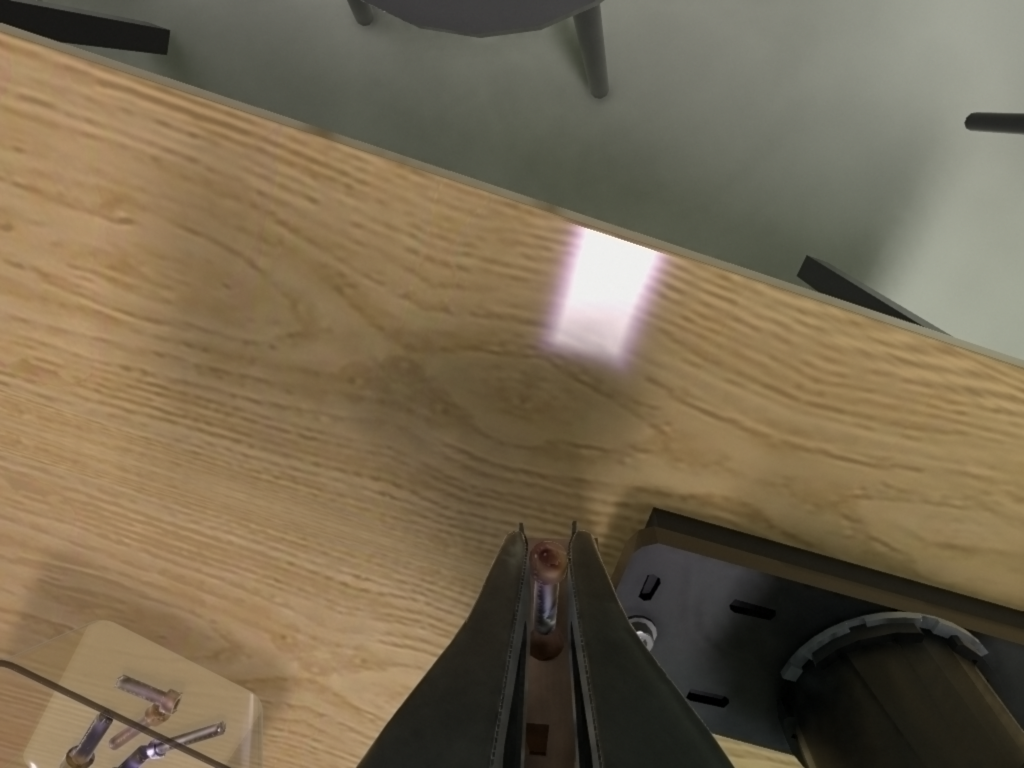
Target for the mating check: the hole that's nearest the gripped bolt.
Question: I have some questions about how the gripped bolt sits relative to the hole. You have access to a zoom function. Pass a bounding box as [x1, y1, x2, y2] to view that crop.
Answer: [450, 550, 600, 700]
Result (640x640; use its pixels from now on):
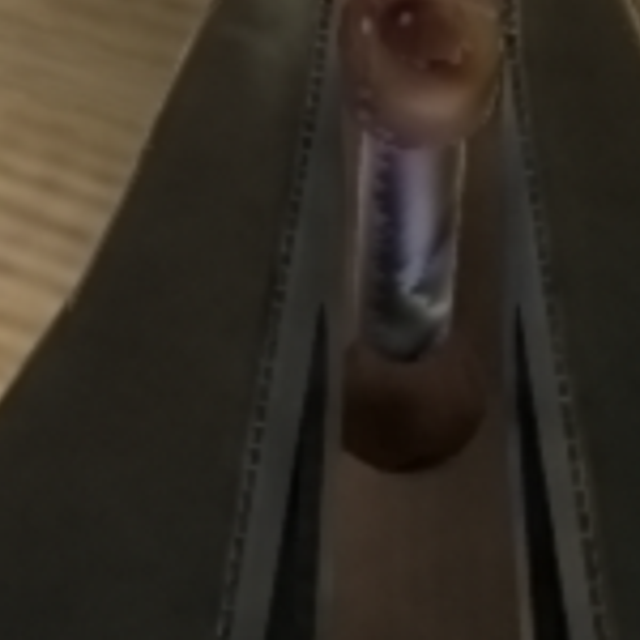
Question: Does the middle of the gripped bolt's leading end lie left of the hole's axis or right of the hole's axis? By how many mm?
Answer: Right, 0.8 mm
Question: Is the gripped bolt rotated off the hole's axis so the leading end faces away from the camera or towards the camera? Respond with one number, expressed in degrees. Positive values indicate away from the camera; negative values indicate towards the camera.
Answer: 2
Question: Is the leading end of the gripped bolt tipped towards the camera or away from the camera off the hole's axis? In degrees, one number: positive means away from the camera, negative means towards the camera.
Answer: 2
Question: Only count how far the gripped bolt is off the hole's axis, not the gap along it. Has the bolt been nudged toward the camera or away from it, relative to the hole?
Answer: Away from it
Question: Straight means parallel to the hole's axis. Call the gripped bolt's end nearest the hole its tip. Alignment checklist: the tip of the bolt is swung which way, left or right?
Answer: left
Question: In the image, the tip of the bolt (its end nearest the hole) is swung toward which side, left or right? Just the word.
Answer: left
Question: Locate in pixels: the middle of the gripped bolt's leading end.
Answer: (402, 325)
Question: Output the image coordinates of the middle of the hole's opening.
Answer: (405, 395)
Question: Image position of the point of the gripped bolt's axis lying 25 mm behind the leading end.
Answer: (414, 66)
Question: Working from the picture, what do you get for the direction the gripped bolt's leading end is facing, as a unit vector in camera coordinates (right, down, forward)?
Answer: [0.00, 0.76, 0.64]
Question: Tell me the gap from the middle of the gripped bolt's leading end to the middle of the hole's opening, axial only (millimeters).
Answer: 2.3 mm
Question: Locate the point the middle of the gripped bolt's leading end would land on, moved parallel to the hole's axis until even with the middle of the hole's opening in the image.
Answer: (407, 346)
